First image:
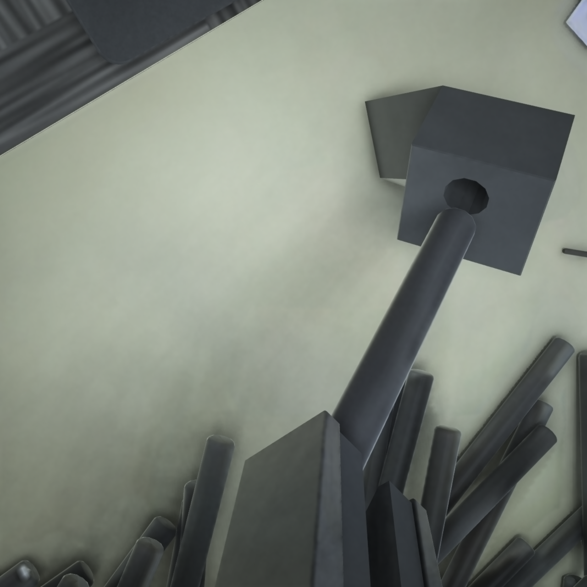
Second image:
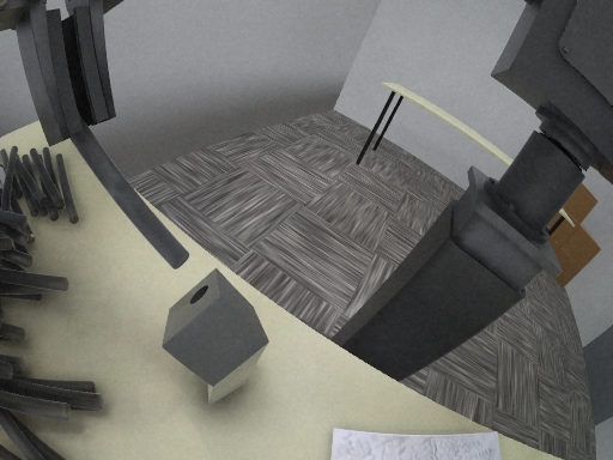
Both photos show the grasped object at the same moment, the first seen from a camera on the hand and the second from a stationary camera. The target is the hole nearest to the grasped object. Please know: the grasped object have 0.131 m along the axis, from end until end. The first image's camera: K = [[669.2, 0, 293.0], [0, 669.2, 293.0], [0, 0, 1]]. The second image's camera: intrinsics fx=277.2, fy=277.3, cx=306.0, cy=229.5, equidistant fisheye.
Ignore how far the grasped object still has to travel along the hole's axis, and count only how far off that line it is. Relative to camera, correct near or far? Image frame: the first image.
Far
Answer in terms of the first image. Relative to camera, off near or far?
Near
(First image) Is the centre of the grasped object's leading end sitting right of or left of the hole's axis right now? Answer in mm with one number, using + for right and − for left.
0.5
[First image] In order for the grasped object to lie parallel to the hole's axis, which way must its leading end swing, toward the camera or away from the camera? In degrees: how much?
2° away
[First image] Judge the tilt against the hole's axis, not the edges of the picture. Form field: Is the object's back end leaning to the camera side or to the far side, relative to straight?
The back end leans 2° to the far side.
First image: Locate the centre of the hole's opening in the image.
[465, 196]
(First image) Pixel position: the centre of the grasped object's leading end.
[457, 220]
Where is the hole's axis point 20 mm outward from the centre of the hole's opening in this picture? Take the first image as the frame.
[447, 240]
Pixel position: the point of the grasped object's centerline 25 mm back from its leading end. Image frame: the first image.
[426, 283]
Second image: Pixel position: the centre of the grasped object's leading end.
[183, 263]
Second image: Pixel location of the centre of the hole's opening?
[198, 294]
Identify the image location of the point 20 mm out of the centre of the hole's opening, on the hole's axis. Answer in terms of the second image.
[171, 266]
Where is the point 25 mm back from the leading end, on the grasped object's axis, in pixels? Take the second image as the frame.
[148, 224]
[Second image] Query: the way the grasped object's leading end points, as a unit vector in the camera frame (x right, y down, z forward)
[0.60, 0.74, 0.30]
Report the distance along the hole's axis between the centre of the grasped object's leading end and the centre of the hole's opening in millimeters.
17.6 mm
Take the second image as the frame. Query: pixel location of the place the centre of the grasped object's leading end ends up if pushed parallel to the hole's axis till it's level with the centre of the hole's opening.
[207, 288]
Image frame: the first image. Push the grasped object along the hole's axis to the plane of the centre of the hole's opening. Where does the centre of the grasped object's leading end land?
[473, 182]
